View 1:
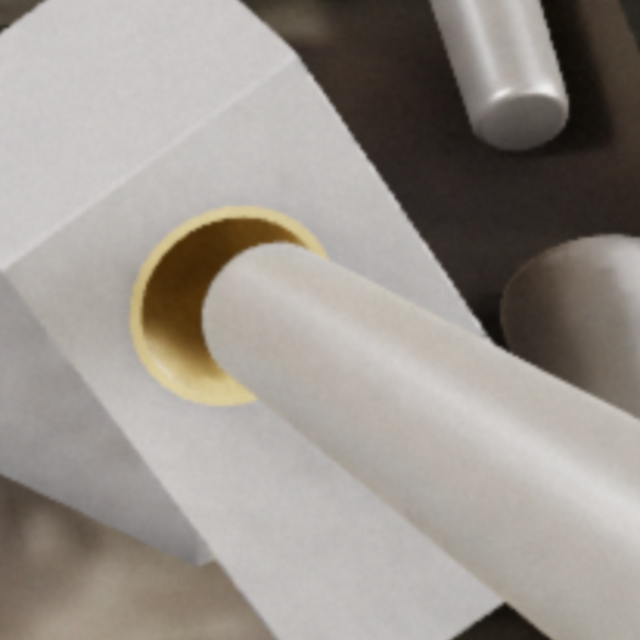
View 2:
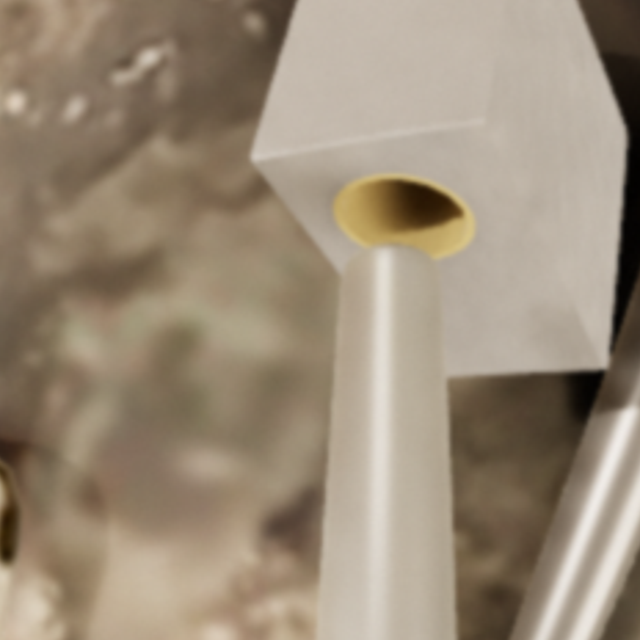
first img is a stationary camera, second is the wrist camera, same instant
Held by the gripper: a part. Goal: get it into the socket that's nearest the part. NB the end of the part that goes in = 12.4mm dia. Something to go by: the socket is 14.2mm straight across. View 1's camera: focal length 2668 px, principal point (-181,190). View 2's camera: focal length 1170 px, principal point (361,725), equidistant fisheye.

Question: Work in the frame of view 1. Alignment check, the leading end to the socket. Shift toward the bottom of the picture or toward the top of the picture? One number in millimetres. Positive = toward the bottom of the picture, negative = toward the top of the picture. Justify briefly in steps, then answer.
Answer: Leading end at (264,309), socket at (233,307)
Gap along the axis ≈ 9.5 mm
Pushed straight in, it lands at (228,263)
Its miss has a component of 43.8 px toward the top of the picture
Scale that way ≈ 12.6 px/mm
Offset = 43.8 / 12.6 = 3.5 mm
So: 3.5
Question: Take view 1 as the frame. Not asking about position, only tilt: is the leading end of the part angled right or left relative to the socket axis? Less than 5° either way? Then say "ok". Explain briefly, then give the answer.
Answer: Leading end at (264,309)
30 mm back along its center line: (470,444)
If it were straight, that would be at (406,487)
The difference has a component of 63.6 px right
At about 15.91 px/mm, that's 63.6 / 15.91 = 4.0 mm
Its tail end leans asin(4.0 / 30) = 8° that way, so its leading end points left
So: Left
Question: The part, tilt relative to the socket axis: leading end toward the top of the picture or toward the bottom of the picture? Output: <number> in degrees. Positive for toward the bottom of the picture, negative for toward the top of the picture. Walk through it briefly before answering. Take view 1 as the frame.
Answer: Leading end at (264,309)
30 mm back along its center line: (470,444)
If it were straight, that would be at (406,487)
The difference has a component of 36.5 px toward the top of the picture
At about 15.22 px/mm, that's 36.5 / 15.22 = 2.4 mm
Its tail end leans asin(2.4 / 30) = 5° that way, so its leading end points toward the bottom of the picture
So: 5
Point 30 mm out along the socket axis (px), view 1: (361,473)
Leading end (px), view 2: (391,269)
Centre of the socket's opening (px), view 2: (404,219)
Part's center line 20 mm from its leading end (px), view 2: (389,432)
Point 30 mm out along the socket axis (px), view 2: (358,454)
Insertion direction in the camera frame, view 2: [0.17, -0.96, 0.21]
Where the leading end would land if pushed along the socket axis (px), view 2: (405,200)
